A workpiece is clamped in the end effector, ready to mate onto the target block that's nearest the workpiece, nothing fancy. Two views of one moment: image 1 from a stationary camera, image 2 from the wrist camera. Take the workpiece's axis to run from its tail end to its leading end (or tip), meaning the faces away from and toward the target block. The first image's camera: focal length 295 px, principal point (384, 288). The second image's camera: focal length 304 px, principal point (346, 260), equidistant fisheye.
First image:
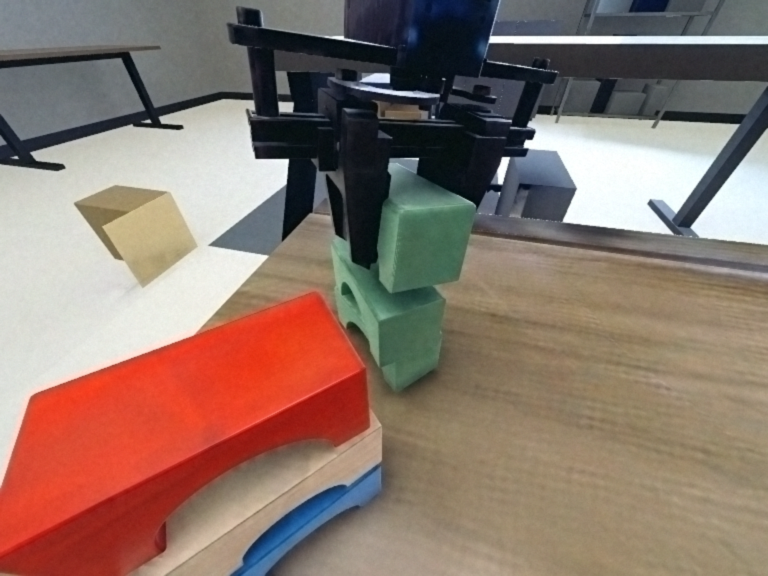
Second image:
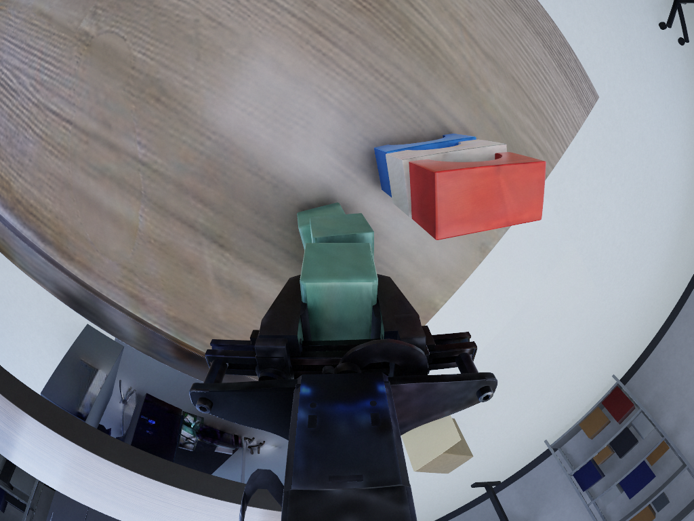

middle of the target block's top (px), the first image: (382, 265)
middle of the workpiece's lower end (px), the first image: (391, 251)
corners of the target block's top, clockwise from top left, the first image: (331, 240), (384, 228), (446, 297), (378, 320)
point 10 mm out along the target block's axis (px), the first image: (381, 247)
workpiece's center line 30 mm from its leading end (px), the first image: (397, 180)
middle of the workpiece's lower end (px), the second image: (338, 296)
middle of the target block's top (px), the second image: (345, 288)
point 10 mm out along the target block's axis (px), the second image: (349, 299)
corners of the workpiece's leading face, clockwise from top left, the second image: (305, 242), (370, 240), (365, 338), (313, 339)
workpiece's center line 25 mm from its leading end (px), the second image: (340, 331)
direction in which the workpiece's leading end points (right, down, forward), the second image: [-0.06, -0.52, 0.85]
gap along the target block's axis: 7 mm
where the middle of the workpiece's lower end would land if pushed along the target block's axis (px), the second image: (337, 289)
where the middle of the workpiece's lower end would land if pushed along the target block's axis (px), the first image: (391, 263)

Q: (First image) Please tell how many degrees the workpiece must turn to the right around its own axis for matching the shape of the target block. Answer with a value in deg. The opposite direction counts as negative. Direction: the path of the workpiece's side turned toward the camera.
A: 1

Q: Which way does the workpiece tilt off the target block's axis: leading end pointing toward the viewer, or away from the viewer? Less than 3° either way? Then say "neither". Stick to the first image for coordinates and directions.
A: toward

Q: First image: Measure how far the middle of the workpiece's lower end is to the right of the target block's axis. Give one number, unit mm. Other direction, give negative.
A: 4

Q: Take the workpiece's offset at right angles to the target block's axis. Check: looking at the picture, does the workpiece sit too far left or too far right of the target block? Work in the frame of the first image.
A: Too far right

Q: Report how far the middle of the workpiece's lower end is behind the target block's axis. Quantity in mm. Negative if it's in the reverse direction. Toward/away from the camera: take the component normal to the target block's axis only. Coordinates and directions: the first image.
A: 2

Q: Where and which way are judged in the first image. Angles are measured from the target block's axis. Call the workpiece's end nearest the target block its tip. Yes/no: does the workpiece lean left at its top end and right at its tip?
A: no

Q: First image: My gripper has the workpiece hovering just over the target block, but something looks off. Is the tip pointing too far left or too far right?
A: Too far left.

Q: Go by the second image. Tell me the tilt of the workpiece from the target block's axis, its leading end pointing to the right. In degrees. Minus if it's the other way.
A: 7

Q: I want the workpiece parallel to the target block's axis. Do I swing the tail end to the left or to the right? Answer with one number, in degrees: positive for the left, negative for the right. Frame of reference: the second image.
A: -7
